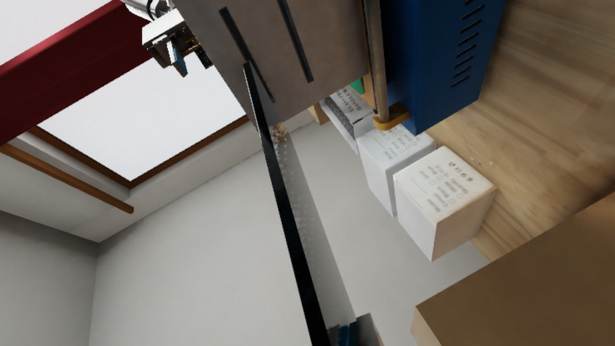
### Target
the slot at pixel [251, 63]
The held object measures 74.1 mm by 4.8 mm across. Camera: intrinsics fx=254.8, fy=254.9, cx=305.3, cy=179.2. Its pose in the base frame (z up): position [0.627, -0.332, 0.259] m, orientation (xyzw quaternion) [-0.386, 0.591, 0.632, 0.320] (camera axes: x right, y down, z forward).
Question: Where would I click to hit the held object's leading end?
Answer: (269, 104)
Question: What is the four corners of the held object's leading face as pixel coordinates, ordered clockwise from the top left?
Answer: (242, 63), (249, 60), (289, 134), (284, 137)
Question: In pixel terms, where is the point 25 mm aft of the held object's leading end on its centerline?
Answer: (276, 125)
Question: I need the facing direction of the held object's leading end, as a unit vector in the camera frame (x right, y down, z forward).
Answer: [-0.27, -0.75, 0.61]
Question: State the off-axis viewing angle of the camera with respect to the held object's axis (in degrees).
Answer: 34
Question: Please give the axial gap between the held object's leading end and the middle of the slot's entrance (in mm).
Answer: 26.6
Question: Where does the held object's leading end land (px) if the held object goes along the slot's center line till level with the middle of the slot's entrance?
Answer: (260, 88)
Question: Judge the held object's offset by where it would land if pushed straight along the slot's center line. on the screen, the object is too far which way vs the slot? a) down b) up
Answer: a
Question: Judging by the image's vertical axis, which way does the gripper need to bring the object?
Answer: Up
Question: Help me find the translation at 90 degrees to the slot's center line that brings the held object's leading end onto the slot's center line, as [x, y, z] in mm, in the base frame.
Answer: [14.7, -13.8, -3.6]
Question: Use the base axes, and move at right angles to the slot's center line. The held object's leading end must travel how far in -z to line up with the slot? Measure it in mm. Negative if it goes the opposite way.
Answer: 3.6
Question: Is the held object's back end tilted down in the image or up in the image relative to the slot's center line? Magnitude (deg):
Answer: 5° down
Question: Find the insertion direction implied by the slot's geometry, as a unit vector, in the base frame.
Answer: [0.68, 0.73, 0.00]
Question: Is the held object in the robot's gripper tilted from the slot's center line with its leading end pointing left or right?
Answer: Right
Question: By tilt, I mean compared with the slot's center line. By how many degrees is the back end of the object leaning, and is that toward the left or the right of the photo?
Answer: 6°, toward the left.
